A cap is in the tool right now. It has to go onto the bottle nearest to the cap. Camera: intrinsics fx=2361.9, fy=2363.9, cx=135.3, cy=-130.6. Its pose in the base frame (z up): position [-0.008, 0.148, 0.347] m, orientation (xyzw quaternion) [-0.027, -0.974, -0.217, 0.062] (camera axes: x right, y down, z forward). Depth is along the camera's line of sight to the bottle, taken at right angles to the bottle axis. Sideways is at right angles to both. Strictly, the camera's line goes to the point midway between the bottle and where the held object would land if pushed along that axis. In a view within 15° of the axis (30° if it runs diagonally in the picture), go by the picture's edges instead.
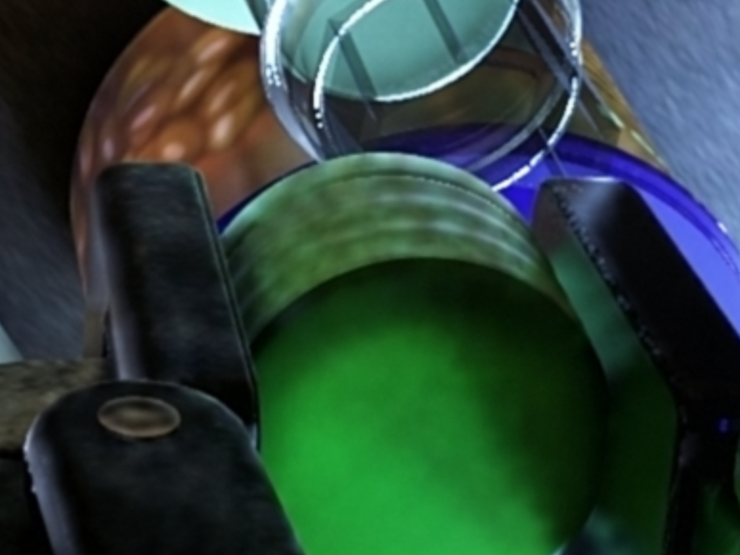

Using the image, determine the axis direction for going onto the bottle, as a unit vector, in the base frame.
[0.00, 0.00, -1.00]
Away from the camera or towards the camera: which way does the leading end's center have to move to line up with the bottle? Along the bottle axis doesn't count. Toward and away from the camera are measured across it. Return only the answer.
Towards
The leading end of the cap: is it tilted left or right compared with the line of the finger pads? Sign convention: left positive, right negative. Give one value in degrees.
-0.6
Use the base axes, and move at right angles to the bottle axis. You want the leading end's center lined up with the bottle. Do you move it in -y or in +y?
-y
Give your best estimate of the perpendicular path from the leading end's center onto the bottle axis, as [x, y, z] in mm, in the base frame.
[-9.8, -6.5, 0.0]
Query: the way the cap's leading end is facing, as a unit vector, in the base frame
[-0.07, 0.19, -0.98]
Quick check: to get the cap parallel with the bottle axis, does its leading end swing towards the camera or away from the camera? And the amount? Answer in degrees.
Towards, 11.6°
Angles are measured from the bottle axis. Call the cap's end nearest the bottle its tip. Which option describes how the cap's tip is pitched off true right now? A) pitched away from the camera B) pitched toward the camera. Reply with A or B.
A
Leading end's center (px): (373, 324)
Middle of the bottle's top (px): (482, 168)
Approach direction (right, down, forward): [-0.13, -0.42, 0.90]
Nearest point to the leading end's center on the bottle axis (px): (514, 232)
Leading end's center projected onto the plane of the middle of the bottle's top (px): (347, 256)
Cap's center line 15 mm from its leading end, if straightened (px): (425, 463)
